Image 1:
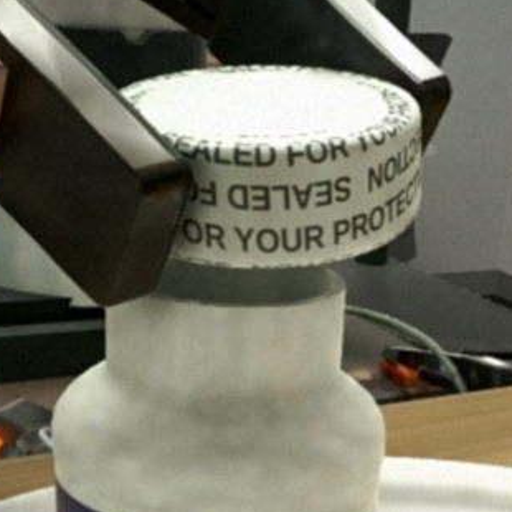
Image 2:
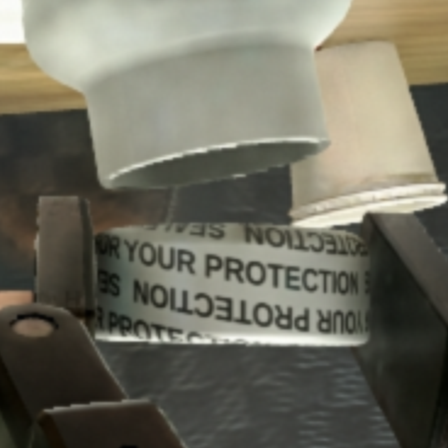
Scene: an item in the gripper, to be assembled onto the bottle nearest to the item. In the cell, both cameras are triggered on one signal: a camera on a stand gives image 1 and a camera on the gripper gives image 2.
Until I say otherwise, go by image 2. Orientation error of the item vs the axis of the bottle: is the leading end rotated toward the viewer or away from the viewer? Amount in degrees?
0°
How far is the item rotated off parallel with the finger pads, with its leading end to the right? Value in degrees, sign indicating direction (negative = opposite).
-1
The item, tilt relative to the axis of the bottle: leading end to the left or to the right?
right
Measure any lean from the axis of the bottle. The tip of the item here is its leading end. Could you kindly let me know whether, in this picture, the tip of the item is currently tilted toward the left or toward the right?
The tip is tilted toward the right.
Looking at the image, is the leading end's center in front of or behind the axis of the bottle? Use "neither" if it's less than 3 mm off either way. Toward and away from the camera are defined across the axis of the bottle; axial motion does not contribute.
behind
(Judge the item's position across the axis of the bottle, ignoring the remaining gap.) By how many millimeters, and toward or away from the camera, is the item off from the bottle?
6.4 mm away from the camera.
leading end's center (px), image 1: [269, 216]
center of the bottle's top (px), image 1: [228, 274]
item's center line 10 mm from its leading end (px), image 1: [265, 141]
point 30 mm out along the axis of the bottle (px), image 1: [235, 45]
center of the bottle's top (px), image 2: [214, 166]
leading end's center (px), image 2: [224, 234]
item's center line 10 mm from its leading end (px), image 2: [224, 304]
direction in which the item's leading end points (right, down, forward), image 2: [0.02, -0.99, 0.12]
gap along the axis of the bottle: 9.1 mm
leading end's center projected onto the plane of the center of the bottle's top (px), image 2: [214, 172]
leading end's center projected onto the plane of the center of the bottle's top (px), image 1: [266, 283]
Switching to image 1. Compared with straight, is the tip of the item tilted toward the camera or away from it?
The tip is tilted 8° away from the camera.
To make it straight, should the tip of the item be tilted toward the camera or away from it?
The tip should be tilted 8° toward the camera.
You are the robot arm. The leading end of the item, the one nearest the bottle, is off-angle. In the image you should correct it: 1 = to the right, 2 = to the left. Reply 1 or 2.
2
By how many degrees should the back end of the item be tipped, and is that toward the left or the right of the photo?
6°, toward the right.
